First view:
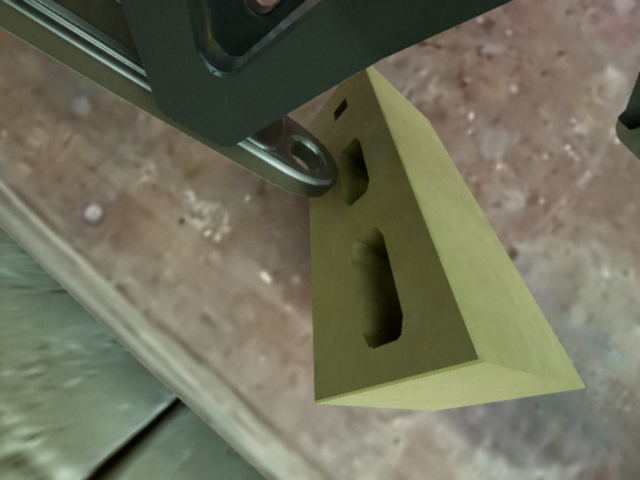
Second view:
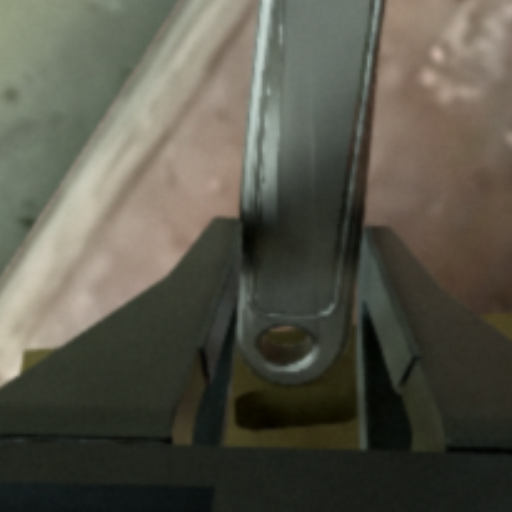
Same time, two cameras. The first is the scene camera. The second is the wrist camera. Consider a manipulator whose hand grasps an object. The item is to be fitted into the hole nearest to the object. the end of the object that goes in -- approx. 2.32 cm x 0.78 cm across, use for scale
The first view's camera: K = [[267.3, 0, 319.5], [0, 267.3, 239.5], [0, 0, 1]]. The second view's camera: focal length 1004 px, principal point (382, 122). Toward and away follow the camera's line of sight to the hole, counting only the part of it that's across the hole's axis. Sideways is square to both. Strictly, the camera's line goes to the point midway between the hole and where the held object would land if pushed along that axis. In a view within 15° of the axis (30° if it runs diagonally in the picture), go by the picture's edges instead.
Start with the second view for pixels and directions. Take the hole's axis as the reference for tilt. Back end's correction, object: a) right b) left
b

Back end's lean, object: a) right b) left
a

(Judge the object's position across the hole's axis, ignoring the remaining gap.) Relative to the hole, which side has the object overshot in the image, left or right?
Left

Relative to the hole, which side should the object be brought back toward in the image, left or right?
Right

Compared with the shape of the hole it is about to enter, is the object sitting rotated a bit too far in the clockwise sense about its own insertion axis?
Yes

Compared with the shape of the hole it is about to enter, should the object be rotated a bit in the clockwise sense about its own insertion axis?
No

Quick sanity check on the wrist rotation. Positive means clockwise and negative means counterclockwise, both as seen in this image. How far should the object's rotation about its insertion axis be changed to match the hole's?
-5°

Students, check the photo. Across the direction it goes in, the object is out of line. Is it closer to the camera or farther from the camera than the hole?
Farther
